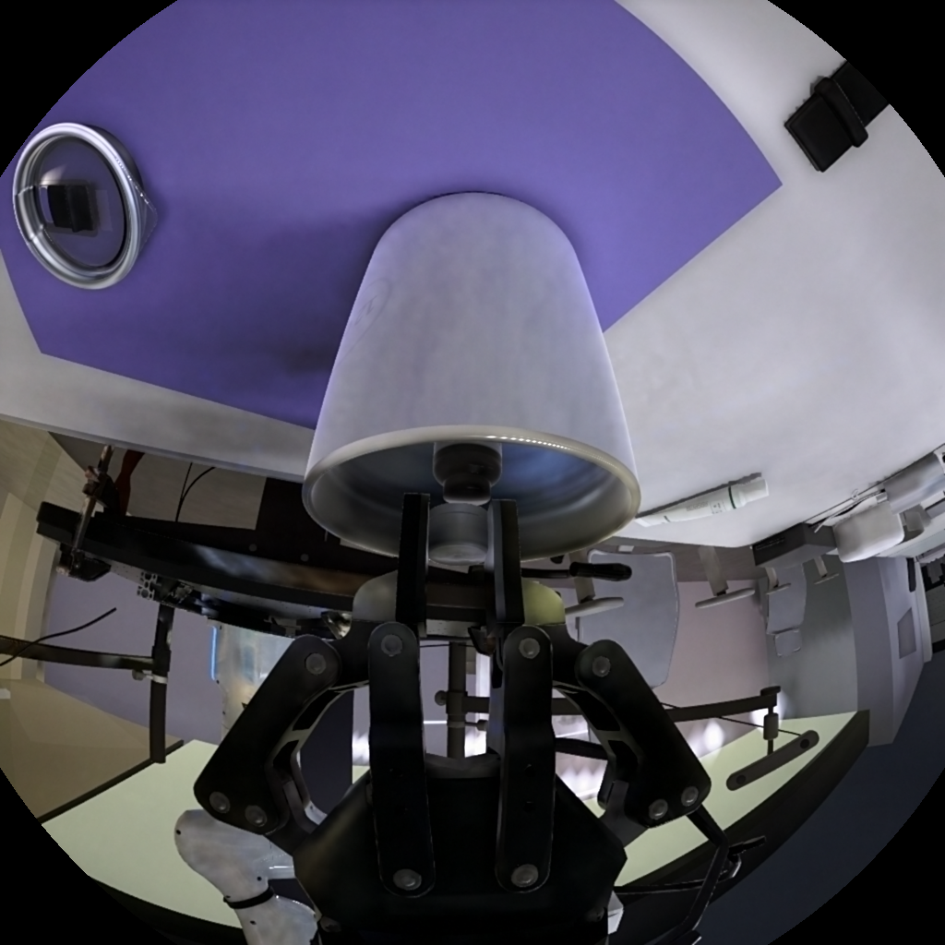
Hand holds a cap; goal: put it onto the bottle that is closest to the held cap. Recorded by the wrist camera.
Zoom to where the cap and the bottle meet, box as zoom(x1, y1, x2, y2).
zoom(400, 490, 500, 590)
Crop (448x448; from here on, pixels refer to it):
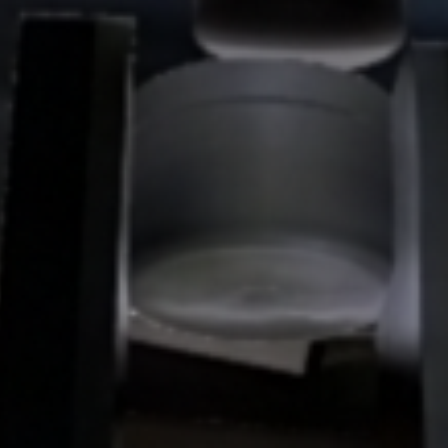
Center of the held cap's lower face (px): (261, 125)
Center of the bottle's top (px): (299, 33)
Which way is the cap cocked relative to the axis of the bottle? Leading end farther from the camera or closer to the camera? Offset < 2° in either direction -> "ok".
Farther
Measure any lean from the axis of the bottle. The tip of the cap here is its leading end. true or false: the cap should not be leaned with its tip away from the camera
true
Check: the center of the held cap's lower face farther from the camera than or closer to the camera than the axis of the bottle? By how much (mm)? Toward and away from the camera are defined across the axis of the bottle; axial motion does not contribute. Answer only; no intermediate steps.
0 mm
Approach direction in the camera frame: [0.01, -0.89, 0.46]
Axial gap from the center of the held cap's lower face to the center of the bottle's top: 7 mm
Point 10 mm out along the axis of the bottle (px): (296, 159)
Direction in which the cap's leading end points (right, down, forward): [-0.01, -0.83, 0.56]
